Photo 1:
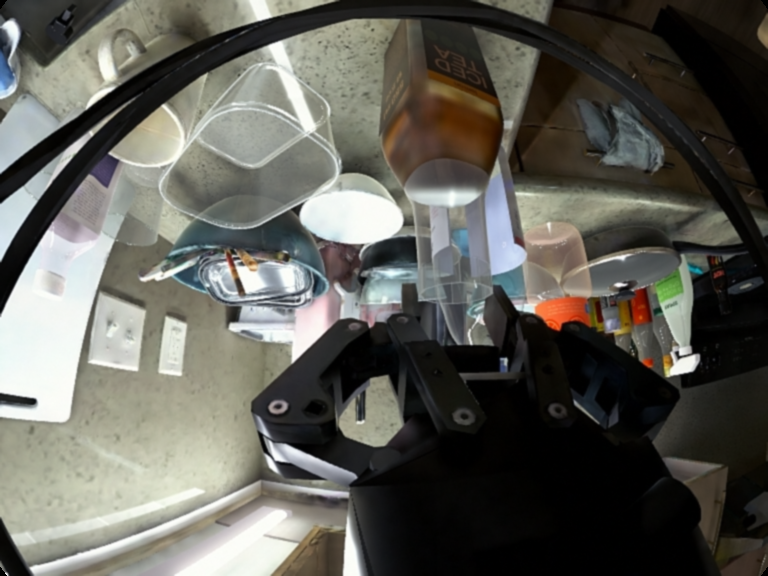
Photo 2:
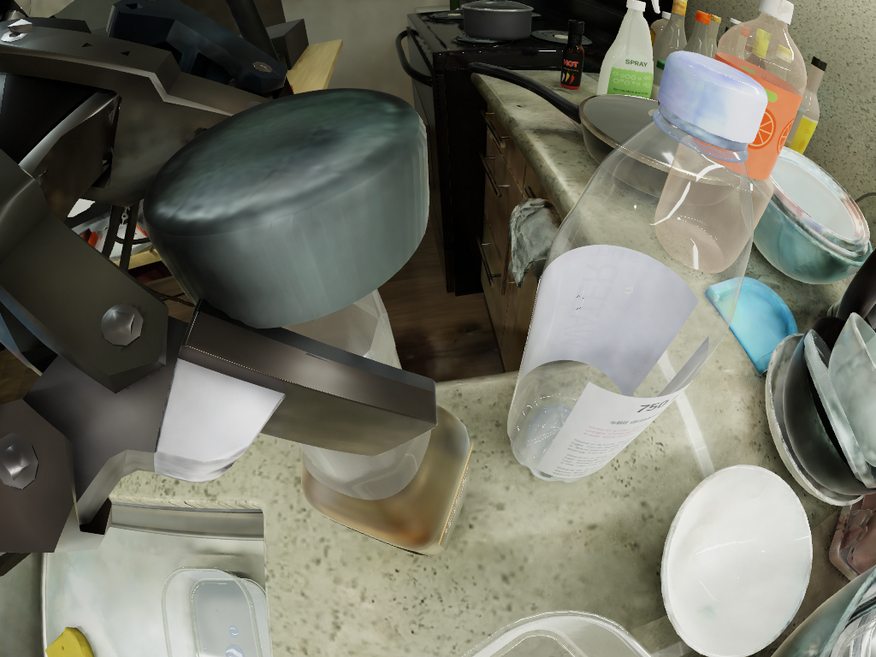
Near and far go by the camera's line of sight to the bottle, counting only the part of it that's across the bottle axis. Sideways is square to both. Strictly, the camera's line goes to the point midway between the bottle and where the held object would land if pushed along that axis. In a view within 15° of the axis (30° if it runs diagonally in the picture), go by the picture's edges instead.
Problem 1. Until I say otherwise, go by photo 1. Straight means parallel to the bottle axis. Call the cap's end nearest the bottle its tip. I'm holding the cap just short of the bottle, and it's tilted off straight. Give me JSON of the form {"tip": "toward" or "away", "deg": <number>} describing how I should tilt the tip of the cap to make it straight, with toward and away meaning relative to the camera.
{"tip": "away", "deg": 2}
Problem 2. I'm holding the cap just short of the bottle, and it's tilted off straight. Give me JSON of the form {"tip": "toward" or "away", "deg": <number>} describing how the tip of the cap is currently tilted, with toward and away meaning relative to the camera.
{"tip": "toward", "deg": 2}
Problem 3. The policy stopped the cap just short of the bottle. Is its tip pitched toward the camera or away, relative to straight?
Its tip is pitched toward the camera.
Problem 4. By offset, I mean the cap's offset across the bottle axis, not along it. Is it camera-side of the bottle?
No.
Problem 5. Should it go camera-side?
Yes.
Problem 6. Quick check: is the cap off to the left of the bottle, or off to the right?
It's off to the left.
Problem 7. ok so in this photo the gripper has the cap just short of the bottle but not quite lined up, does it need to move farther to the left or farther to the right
farther to the right
